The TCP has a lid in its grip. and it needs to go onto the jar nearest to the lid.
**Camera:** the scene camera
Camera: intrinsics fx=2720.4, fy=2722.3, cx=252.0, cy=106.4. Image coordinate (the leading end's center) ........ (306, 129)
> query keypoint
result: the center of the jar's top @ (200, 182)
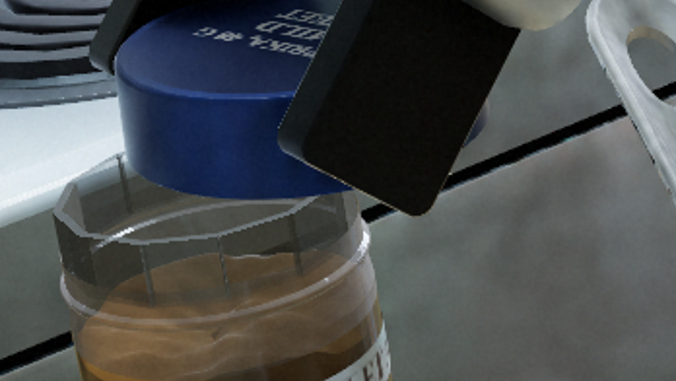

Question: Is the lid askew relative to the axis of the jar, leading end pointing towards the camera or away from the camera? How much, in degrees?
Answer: 0°

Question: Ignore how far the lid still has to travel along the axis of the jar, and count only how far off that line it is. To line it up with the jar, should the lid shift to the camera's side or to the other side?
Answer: the other side

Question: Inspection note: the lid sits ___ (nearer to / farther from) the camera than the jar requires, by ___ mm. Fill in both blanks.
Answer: Nearer to, 20.4 mm

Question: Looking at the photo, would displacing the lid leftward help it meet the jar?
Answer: Yes

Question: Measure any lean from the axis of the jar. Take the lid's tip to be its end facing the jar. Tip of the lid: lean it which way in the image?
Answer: Right

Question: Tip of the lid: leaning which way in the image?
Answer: Left

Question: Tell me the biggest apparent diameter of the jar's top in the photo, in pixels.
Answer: 298 px

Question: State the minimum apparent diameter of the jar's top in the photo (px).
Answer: 106 px

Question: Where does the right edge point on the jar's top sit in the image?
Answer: (348, 156)

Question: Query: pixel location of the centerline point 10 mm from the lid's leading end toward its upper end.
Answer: (297, 58)

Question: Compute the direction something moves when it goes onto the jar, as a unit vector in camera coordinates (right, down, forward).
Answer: [0.16, 0.93, 0.34]

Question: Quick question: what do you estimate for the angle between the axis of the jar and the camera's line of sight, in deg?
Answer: 69°

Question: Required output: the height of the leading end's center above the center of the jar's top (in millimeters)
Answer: 12.6 mm

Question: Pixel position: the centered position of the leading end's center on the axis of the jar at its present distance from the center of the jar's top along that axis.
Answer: (185, 98)

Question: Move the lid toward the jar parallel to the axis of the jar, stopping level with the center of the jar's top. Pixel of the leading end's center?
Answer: (321, 216)

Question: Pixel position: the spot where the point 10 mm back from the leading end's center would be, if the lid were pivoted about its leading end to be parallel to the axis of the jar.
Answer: (294, 58)
